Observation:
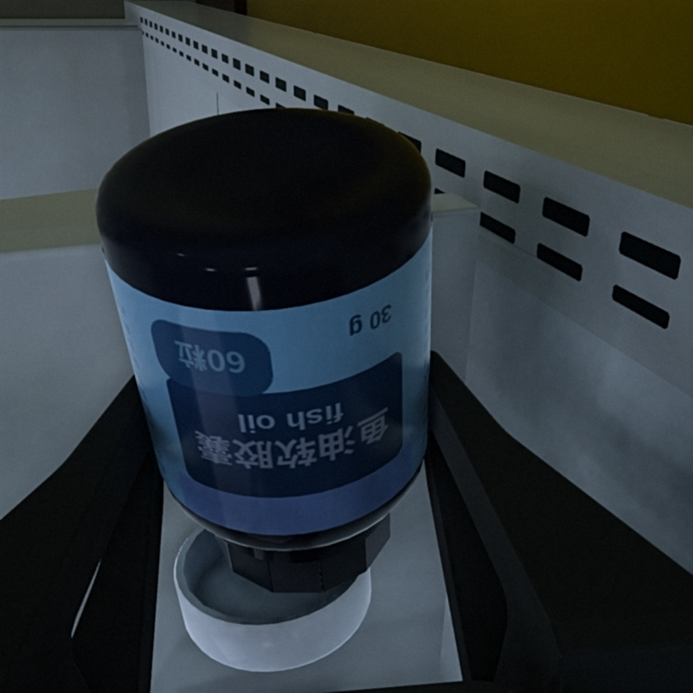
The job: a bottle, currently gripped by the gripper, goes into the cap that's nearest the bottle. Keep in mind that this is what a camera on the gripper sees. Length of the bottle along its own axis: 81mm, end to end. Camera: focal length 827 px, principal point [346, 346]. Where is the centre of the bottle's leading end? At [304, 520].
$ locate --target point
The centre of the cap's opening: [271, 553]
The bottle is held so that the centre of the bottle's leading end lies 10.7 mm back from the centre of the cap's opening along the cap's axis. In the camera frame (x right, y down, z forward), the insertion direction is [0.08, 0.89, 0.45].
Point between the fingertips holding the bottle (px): [289, 383]
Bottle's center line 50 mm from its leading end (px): [281, 329]
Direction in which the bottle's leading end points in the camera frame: [0.05, 0.79, 0.61]
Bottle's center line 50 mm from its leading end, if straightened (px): [277, 304]
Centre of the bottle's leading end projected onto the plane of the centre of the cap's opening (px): [309, 560]
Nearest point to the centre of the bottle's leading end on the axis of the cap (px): [265, 514]
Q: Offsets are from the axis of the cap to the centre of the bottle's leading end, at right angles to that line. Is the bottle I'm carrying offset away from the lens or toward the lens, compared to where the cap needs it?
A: It's offset toward the lens.
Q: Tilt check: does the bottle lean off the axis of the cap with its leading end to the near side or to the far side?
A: Far side
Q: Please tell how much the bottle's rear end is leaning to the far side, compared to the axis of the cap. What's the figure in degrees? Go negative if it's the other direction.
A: -11
